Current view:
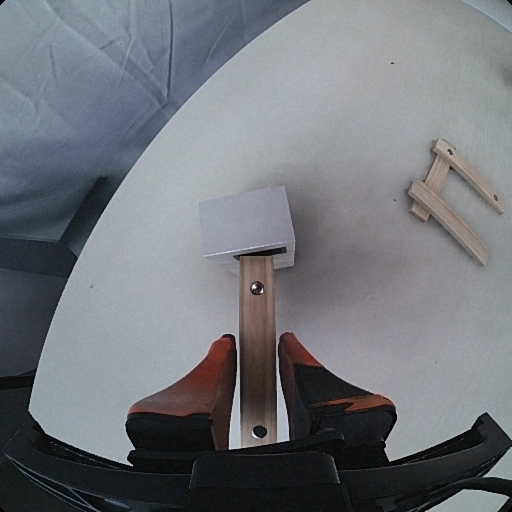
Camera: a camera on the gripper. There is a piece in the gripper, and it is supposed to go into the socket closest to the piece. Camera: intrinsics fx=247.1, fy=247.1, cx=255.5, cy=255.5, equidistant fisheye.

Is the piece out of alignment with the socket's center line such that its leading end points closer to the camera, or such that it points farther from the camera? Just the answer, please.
Farther

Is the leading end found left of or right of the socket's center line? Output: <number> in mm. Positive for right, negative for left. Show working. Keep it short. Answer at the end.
Leading end at (256, 258), socket at (260, 254)
Gap along the axis ≈ 1.8 mm
Pushed straight in, it lands at (255, 254)
Its miss has a component of 5.0 px left
Scale that way ≈ 1.81 px/mm
Offset = 5.0 / 1.81 = 2.8 mm
Final answer: -2.8

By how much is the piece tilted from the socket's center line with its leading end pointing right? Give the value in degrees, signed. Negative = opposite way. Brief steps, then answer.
Leading end at (256, 258)
50 mm back along its center line: (257, 350)
If it were straight, that would be at (269, 348)
The difference has a component of 11.5 px left
At about 1.92 px/mm, that's 11.5 / 1.92 = 6.0 mm
Its rear end leans asin(6.0 / 50) = 7° that way, so its leading end points right
Final answer: 7
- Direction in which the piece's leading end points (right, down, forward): [-0.01, -0.93, 0.36]
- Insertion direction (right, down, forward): [-0.14, -0.97, 0.21]
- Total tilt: 12 degrees
